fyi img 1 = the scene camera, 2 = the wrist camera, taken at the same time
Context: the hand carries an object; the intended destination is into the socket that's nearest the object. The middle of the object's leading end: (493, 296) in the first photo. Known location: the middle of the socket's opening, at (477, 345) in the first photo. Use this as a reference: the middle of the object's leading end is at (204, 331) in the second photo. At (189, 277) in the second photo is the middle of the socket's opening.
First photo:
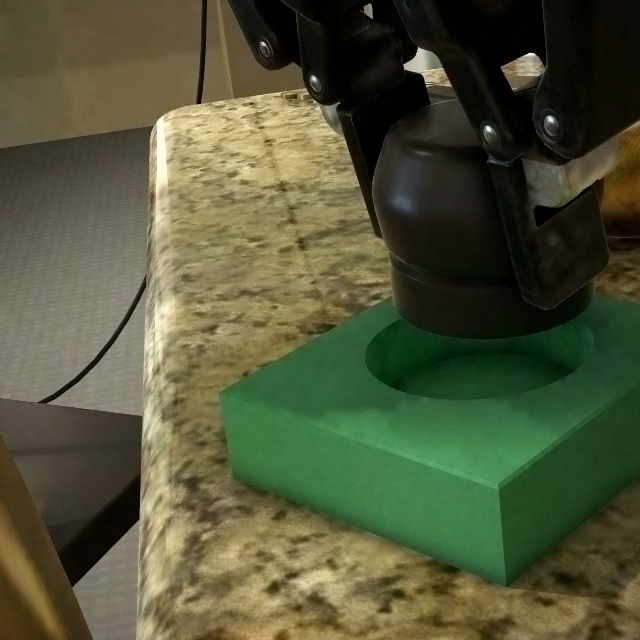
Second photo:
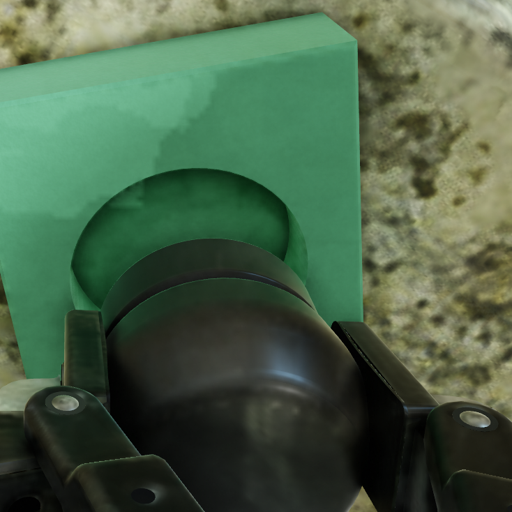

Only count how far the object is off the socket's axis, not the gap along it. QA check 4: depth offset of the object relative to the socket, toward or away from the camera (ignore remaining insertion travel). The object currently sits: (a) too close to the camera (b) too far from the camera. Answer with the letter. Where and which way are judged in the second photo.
b
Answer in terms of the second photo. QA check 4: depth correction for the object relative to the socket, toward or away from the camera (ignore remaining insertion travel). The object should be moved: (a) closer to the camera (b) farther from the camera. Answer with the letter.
a
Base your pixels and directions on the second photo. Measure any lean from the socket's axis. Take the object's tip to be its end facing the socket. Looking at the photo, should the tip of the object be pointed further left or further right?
It should be pointed further left.
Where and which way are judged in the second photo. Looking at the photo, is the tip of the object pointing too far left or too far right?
It's pointing too far right.
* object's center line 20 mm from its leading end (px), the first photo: (489, 217)
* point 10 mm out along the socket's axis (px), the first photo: (474, 306)
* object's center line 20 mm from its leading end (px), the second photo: (219, 393)
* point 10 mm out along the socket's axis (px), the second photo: (196, 302)
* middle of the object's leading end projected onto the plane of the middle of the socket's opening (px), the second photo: (197, 307)
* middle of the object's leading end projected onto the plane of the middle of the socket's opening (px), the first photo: (495, 331)
